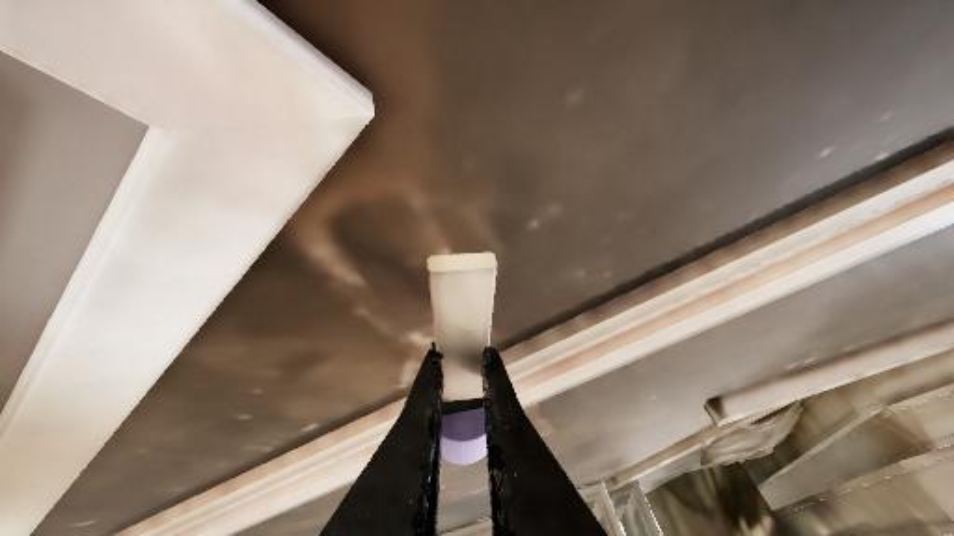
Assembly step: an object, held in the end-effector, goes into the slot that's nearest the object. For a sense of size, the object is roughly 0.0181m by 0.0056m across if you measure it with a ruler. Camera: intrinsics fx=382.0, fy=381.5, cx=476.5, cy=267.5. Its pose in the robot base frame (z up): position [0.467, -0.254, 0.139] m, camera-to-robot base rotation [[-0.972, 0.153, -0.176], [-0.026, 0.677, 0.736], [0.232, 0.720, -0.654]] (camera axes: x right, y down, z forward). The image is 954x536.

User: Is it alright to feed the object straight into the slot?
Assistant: Not yet. Turn the object 6 degrees counterclockwise, as seen from its rear end. Then push it straight in.
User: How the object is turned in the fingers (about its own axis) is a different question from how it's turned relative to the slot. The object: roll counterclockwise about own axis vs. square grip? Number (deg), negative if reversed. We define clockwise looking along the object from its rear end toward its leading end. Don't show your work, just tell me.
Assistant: 5
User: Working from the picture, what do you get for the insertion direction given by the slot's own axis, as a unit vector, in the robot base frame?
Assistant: [0.00, 1.00, 0.00]
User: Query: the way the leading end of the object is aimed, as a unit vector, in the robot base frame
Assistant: [0.00, 1.00, 0.00]
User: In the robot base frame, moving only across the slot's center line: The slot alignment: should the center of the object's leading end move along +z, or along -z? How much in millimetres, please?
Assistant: 0 mm
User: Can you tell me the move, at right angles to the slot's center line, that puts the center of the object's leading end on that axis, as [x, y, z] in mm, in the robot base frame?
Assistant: [-0.3, 0.0, 0.3]
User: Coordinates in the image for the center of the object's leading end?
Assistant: (462, 393)
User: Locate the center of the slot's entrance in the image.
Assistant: (463, 401)
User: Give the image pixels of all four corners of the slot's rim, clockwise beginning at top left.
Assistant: (438, 397), (483, 388), (487, 405), (441, 415)
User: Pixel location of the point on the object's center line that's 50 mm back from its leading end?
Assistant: (462, 326)
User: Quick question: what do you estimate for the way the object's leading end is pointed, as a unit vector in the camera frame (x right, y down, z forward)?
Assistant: [-0.03, 0.67, 0.74]
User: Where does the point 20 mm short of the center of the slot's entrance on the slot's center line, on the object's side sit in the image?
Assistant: (463, 380)
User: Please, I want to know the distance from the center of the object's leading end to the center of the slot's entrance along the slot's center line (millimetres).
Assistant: 8 mm
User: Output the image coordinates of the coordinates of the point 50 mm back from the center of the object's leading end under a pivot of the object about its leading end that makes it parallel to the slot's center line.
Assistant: (461, 326)
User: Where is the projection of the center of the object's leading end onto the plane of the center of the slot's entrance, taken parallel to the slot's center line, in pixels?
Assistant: (462, 401)
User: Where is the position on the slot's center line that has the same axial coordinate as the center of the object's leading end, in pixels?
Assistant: (463, 393)
